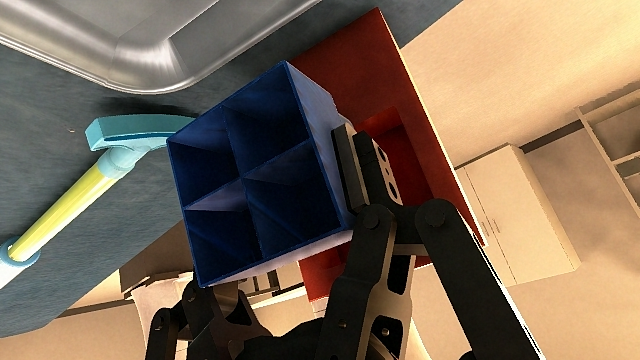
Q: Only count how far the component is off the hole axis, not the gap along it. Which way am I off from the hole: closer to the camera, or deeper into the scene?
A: Deeper into the scene.

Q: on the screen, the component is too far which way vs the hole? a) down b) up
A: a

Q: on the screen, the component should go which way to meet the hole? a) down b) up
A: b

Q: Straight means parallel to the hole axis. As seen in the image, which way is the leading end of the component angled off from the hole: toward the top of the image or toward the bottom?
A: top

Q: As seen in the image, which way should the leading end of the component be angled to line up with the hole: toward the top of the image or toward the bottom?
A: bottom
